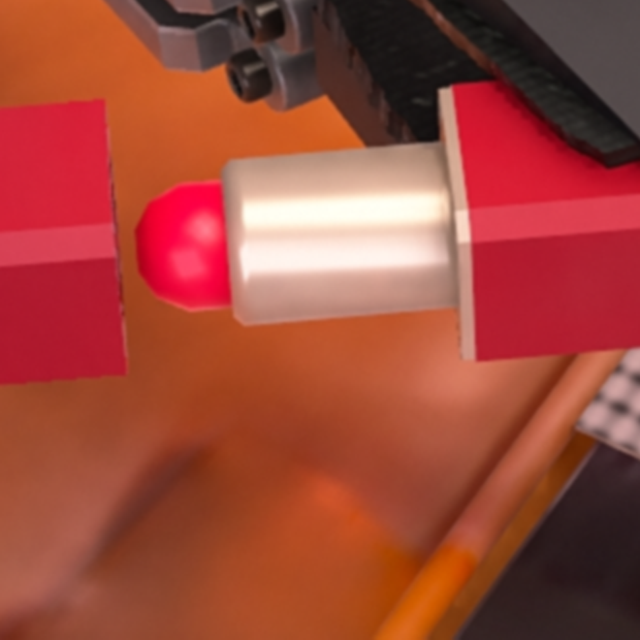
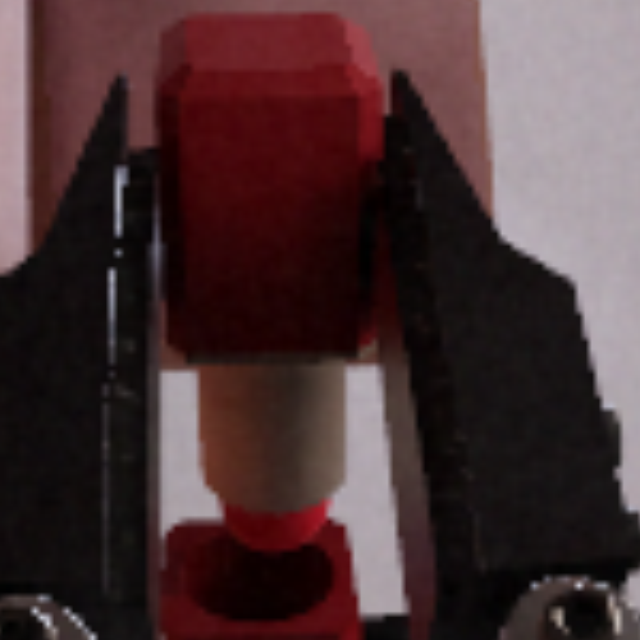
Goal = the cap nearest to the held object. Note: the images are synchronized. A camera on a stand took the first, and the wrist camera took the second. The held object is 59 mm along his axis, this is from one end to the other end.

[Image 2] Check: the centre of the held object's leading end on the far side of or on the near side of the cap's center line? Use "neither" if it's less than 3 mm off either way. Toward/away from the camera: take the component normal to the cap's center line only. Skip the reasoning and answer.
Far side
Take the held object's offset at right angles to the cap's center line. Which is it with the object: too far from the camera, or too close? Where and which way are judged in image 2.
Too far from the camera, 4 mm.
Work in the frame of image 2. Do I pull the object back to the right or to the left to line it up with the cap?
left
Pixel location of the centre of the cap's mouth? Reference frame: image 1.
(116,236)
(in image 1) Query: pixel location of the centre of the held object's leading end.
(136,251)
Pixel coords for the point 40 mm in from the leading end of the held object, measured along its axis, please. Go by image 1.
(561,214)
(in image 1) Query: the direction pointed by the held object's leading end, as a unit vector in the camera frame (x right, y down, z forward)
[-1.00, 0.09, -0.02]
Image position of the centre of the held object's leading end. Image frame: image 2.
(275,537)
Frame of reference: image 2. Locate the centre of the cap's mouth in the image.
(258,574)
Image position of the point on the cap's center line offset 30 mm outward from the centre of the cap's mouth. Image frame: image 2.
(249,345)
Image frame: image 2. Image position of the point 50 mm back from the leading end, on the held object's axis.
(267,128)
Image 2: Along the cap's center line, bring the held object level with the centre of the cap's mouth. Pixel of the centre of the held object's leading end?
(276,550)
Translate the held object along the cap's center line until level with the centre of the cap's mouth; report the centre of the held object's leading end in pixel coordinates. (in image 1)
(116,253)
